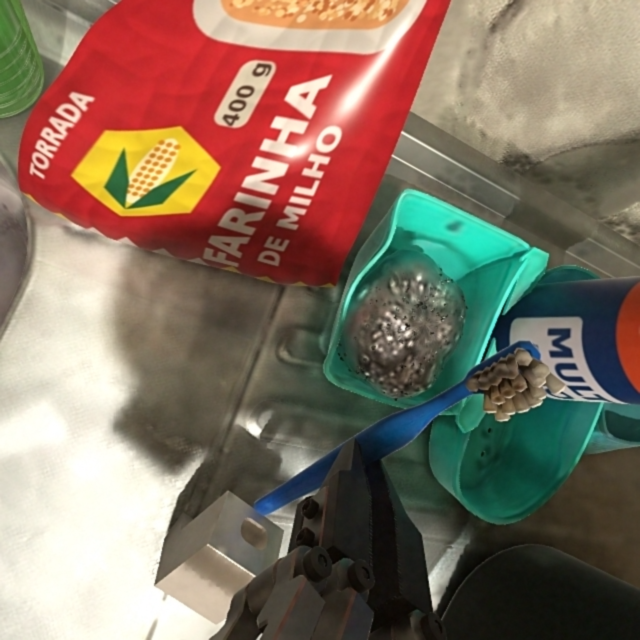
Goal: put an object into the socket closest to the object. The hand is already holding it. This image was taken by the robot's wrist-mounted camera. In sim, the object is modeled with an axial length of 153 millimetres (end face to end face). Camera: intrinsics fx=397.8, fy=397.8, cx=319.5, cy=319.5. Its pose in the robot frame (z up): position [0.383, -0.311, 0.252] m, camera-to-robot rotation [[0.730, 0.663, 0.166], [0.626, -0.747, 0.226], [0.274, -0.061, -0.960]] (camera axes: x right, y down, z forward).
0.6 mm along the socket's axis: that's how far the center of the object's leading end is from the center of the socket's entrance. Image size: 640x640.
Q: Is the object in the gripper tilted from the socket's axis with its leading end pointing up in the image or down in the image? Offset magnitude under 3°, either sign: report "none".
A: up
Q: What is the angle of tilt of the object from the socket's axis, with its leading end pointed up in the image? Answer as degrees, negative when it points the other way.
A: 5
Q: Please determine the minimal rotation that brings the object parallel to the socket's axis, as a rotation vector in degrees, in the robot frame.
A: [-12, 1, -1]
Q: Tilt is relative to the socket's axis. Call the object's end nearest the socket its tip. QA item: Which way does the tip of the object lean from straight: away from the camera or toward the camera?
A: The tip leans 11° away from the camera.
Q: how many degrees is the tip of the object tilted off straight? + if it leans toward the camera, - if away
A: -11°
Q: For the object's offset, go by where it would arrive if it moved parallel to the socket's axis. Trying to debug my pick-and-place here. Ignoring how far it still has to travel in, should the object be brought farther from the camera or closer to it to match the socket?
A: Closer
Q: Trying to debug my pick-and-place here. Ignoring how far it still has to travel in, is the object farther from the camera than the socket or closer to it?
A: Farther
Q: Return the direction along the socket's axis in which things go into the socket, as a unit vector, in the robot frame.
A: [0.00, -0.82, -0.57]
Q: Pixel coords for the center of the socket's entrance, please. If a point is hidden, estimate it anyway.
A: (254, 533)
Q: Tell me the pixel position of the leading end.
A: (259, 509)
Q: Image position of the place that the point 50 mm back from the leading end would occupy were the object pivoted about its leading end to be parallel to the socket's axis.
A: (327, 456)
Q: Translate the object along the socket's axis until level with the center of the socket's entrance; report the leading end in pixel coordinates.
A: (258, 509)
